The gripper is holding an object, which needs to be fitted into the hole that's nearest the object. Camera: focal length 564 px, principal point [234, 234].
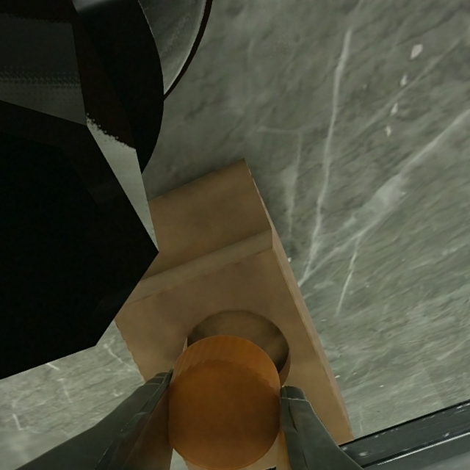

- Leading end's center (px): [224, 387]
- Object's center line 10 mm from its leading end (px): [222, 406]

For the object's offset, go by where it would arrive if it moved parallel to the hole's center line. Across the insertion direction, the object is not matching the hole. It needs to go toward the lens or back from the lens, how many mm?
Toward the lens, 3.0 mm.

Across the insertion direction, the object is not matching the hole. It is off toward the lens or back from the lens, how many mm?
Back from the lens, 3.0 mm.
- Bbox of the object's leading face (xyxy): [169, 335, 280, 438]

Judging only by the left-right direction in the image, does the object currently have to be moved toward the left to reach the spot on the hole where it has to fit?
No
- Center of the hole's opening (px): [236, 359]

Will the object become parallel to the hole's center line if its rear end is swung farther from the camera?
Yes
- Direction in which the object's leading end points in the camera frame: [0.04, -0.18, 0.98]
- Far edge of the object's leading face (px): [218, 438]
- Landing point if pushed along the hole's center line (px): [227, 368]
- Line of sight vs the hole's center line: 26 deg
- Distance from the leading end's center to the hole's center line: 3.7 mm
